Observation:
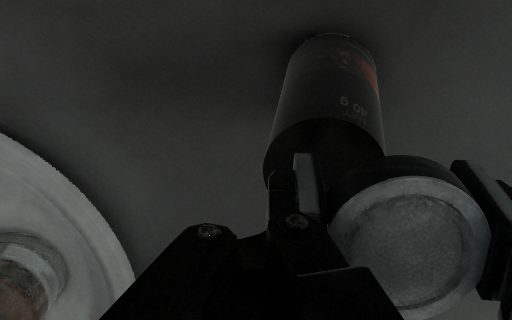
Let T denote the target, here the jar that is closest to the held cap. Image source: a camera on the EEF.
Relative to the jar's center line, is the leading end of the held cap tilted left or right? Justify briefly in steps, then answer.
Leading end at x=393, y=227
10 mm back along its center line: x=402, y=248
If it were straight, that would be at x=396, y=251
The difference has a component of 6.4 px right
At about 4.27 px/mm, that's 6.4 / 4.27 = 1.5 mm
Its rear end leans asin(1.5 / 10) = 9° that way, so its leading end points left
=> left

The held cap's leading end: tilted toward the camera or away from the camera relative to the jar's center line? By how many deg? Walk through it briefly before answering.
Leading end at x=393, y=227
10 mm back along its center line: x=402, y=248
If it were straight, that would be at x=396, y=251
The difference has a component of 2.5 px toward the camera
At about 3.34 px/mm, that's 2.5 / 3.34 = 0.7 mm
Its rear end leans asin(0.7 / 10) = 4° that way, so its leading end points away from the camera
=> away, 4°

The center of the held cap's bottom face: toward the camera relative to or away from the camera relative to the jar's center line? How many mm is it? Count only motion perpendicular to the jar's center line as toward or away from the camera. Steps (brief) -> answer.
Leading end at x=393, y=227, jar at x=324, y=173
Gap along the axis ≈ 38.9 mm
Pushed straight on, it lands at x=385, y=154
Its miss has a component of 17.8 px toward the camera
Scale that way ≈ 2.73 px/mm
Offset = 17.8 / 2.73 = 6.5 mm
=> toward, 6.5 mm
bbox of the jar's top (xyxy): [263, 118, 387, 224]
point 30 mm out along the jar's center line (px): x=320, y=227
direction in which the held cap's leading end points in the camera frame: [-0.01, -0.41, 0.91]
